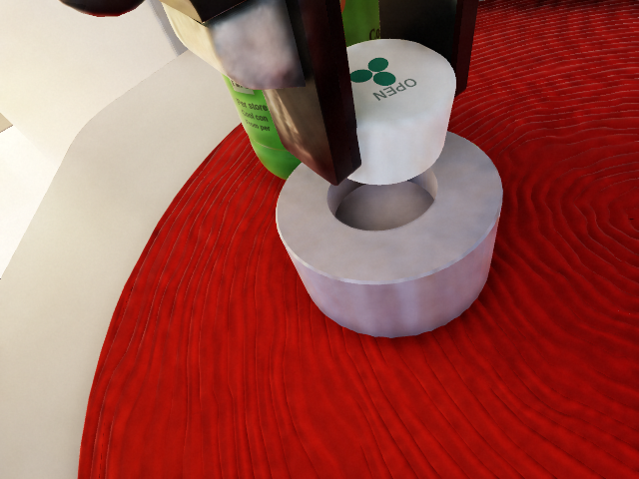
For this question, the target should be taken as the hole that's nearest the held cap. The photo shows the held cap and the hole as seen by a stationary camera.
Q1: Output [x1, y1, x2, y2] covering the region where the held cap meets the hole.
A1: [200, 0, 500, 300]
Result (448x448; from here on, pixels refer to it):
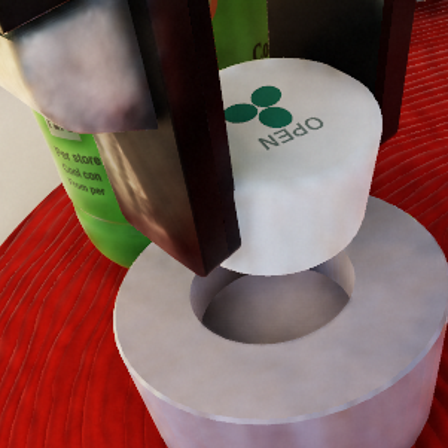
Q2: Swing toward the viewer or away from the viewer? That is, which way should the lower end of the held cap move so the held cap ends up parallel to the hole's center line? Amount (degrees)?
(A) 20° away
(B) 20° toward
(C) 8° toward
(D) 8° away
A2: C
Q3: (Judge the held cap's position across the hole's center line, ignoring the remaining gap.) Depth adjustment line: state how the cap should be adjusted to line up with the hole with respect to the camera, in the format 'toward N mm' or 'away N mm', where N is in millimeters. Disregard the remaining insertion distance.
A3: away 1.2 mm
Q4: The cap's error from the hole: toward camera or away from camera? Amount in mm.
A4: Toward camera, 1.2 mm.
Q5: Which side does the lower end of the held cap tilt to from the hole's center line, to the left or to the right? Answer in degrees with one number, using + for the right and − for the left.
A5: -7
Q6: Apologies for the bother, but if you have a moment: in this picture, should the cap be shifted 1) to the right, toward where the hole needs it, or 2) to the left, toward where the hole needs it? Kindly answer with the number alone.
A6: 2
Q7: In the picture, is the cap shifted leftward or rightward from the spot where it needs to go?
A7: It's shifted rightward.
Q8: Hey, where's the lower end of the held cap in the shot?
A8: (269, 208)
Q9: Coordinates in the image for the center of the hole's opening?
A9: (269, 282)
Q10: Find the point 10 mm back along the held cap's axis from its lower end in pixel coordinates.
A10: (270, 158)
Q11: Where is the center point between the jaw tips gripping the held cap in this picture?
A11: (258, 180)
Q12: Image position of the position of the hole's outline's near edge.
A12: (277, 343)
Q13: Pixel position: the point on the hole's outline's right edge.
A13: (353, 267)
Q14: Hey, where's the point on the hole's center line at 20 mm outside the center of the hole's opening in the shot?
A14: (255, 192)
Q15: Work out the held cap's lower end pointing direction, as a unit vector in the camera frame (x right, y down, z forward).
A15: [0.12, 0.52, 0.85]
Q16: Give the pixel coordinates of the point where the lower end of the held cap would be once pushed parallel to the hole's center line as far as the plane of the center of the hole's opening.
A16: (279, 284)
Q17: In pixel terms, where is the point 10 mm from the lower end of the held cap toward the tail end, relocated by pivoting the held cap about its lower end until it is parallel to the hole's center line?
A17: (261, 154)
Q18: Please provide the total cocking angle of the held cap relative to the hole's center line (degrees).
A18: 11
